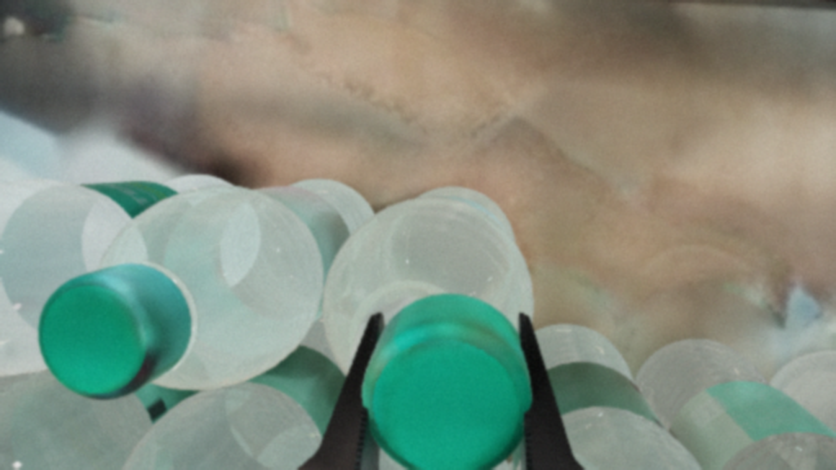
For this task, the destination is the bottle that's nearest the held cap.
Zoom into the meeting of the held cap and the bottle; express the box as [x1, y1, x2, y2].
[280, 110, 640, 470]
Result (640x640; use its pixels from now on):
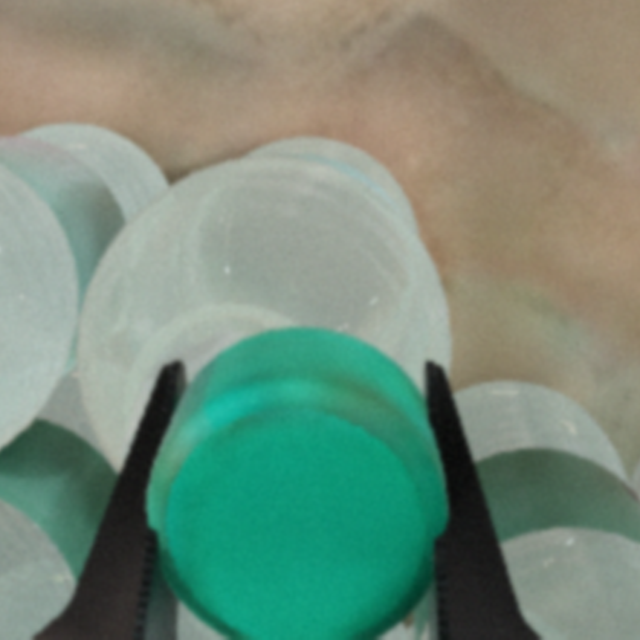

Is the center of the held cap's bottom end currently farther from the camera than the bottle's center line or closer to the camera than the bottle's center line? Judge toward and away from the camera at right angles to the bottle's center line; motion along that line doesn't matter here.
closer

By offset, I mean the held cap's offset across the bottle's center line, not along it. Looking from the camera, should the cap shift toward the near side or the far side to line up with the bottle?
Far side

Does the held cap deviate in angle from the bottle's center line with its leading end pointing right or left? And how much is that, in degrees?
left, 2°

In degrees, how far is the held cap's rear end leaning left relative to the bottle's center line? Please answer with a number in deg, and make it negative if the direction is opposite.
-2

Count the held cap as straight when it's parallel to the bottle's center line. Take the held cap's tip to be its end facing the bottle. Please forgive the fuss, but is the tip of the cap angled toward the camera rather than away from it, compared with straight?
Yes

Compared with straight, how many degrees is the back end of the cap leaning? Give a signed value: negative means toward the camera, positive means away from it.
+7°
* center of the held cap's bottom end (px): x=303, y=454
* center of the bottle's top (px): x=218, y=450
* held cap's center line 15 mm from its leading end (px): x=295, y=517
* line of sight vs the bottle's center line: 19°
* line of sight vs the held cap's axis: 25°
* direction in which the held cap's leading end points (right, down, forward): [0.10, -0.23, 0.97]
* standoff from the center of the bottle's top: 0.0129 m
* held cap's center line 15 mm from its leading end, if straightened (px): x=295, y=500
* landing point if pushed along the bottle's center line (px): x=309, y=422
